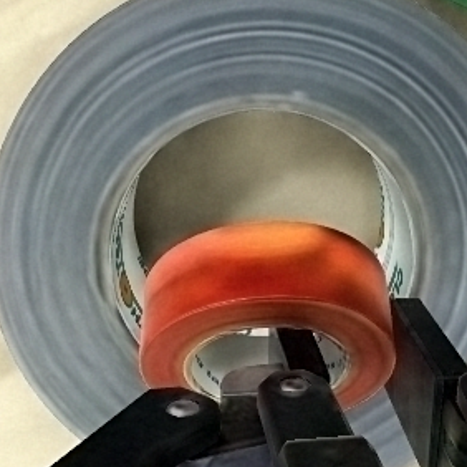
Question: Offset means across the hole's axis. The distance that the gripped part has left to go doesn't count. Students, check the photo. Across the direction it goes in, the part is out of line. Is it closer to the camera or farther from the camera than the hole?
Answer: Farther
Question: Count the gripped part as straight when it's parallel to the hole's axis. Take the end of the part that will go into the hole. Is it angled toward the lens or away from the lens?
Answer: Toward the lens
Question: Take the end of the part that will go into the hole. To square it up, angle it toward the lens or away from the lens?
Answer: Away from the lens
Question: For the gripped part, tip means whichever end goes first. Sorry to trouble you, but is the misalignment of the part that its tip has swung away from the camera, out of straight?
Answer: No
